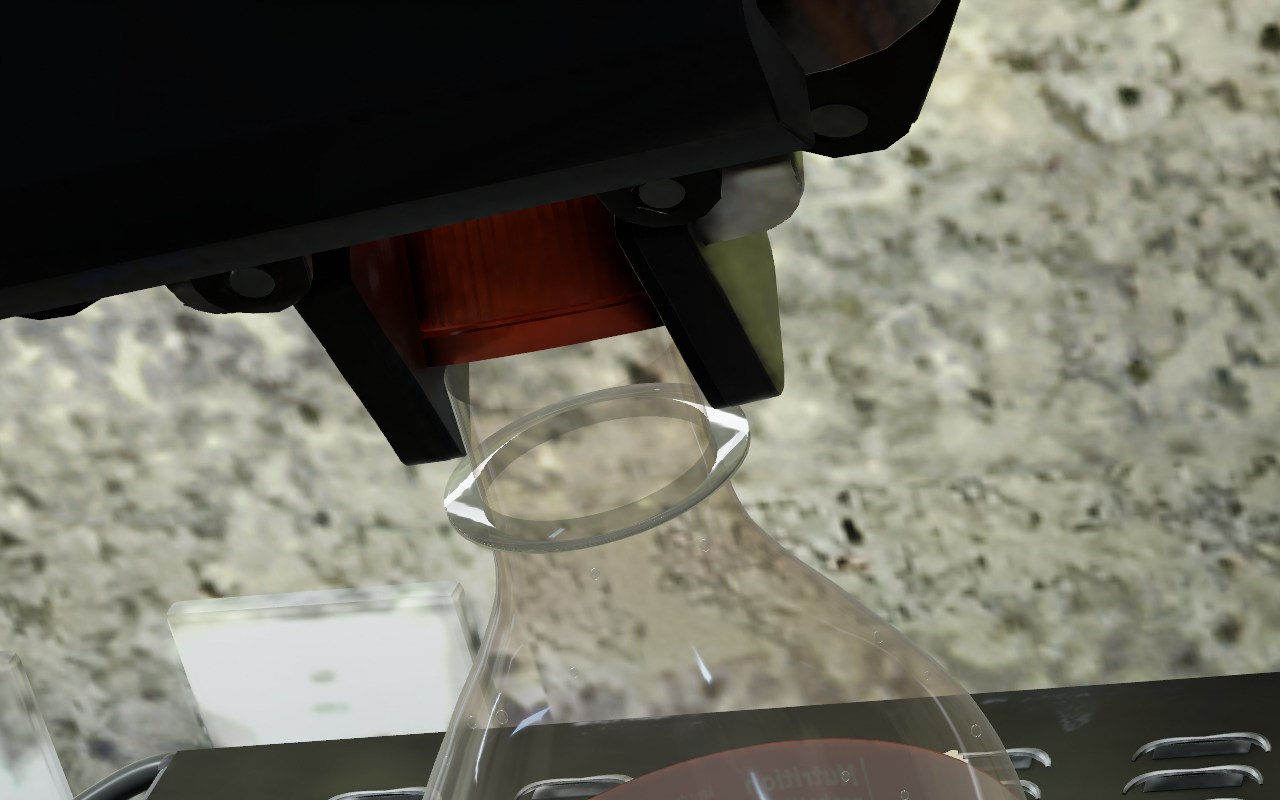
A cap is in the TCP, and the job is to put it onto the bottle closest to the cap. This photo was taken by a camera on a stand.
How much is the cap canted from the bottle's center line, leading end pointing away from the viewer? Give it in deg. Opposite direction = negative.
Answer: -22.3
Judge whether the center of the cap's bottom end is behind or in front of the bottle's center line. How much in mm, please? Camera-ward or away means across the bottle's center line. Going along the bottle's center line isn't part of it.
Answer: 0 mm
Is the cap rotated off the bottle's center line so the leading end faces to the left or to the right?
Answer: Left
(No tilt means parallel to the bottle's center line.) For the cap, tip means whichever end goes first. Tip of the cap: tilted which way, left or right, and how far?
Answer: 6.2° to the left
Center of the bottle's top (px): (593, 457)
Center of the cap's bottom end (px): (565, 339)
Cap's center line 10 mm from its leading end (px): (547, 244)
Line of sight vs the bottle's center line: 63.7°
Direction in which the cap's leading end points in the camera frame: [0.18, 0.98, 0.06]
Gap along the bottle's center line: 14 mm
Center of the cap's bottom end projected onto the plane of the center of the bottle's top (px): (599, 453)
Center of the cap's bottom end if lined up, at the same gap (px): (559, 343)
